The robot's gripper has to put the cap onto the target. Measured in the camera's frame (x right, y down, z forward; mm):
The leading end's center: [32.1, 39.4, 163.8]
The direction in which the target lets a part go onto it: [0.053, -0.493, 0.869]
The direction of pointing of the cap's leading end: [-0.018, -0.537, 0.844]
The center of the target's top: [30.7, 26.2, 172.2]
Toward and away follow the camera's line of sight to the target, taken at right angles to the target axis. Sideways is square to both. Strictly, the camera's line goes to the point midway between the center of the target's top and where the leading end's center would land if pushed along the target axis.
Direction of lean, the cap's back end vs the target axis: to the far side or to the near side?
far side
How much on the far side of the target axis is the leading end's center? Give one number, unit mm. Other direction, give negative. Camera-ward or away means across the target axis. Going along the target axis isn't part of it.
7.6
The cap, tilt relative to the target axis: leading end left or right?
left
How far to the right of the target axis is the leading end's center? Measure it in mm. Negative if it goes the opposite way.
0.5
